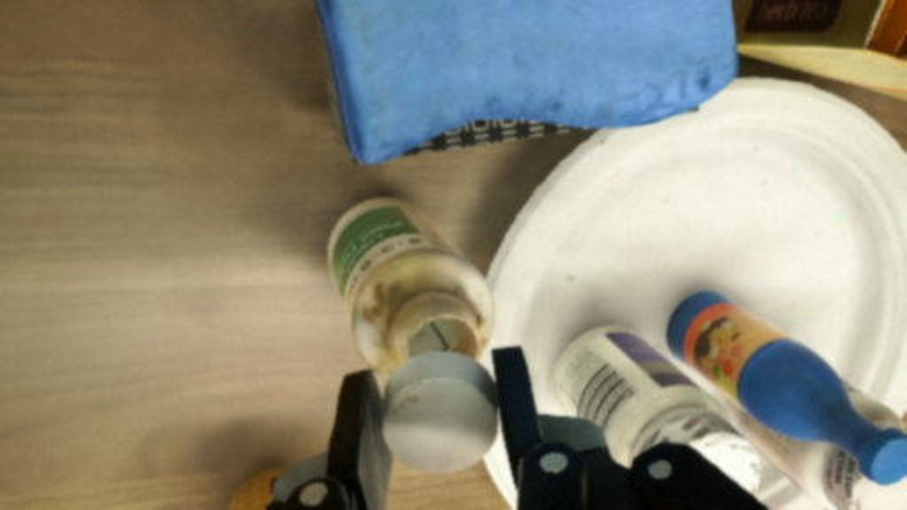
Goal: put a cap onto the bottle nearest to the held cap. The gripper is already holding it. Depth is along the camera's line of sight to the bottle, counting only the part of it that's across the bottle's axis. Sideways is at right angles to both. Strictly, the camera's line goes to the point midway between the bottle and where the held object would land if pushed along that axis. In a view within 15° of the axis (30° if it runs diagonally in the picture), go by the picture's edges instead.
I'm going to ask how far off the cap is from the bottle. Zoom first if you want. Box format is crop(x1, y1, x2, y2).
crop(270, 230, 500, 460)
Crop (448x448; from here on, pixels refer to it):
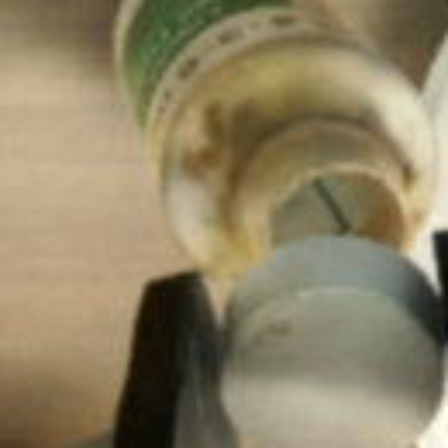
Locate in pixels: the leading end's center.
(333, 327)
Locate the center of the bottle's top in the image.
(339, 235)
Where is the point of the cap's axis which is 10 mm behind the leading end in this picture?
(333, 380)
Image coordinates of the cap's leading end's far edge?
(380, 407)
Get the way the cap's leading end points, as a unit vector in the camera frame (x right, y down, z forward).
[-0.02, -0.45, 0.90]
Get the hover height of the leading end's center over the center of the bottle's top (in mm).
21.9
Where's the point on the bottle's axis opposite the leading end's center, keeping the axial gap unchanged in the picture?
(383, 307)
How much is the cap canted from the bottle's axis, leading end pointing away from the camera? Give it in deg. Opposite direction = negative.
-2
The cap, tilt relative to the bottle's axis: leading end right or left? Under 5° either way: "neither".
right
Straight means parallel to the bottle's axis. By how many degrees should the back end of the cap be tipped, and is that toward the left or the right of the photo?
16°, toward the right.
